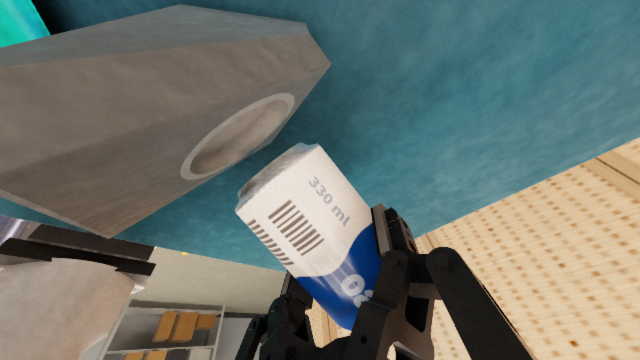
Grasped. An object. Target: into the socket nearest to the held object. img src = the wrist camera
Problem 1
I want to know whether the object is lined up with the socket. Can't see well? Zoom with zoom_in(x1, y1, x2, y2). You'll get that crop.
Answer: zoom_in(100, 40, 420, 360)
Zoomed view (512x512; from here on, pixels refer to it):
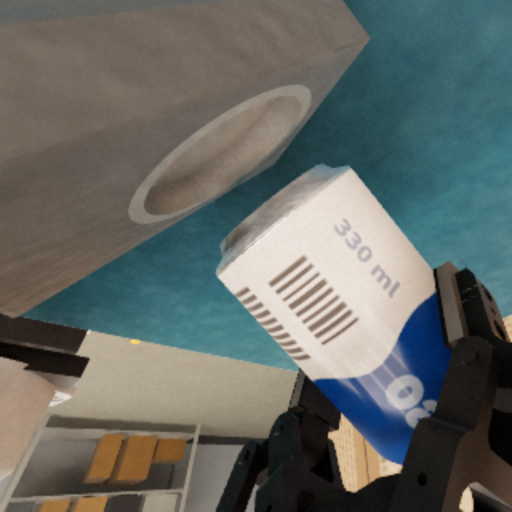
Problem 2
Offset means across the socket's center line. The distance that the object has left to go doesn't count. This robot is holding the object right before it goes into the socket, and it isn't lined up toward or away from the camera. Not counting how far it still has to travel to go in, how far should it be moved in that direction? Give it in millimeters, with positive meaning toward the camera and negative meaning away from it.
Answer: +4.7 mm
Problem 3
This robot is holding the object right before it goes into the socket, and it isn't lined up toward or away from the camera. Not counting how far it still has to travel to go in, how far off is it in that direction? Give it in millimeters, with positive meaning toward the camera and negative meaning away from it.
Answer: -4.7 mm
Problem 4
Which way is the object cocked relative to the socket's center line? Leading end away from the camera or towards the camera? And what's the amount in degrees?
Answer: 0°
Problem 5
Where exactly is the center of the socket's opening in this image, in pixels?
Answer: [231, 158]
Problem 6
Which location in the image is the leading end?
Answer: [273, 203]
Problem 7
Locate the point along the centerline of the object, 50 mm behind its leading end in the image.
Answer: [353, 298]
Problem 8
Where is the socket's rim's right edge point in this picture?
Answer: [301, 106]
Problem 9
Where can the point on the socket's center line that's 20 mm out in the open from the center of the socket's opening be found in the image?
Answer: [267, 200]
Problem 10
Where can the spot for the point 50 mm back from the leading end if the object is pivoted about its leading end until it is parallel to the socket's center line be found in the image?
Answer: [352, 298]
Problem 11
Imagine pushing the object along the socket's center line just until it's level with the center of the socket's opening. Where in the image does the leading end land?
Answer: [236, 159]
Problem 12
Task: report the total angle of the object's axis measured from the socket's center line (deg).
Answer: 0°
